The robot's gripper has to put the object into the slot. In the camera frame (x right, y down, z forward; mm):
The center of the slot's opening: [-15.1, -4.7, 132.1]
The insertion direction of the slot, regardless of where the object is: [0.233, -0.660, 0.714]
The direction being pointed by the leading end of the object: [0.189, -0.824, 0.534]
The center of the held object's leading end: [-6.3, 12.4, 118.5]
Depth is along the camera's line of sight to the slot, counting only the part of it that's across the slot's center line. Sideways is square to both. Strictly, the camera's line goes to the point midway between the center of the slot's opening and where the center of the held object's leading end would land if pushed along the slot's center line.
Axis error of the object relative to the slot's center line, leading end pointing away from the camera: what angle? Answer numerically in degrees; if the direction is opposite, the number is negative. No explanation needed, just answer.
-13
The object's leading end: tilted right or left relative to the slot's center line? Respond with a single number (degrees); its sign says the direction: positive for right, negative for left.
-7
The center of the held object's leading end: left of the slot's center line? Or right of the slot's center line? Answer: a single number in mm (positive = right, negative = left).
+13.9
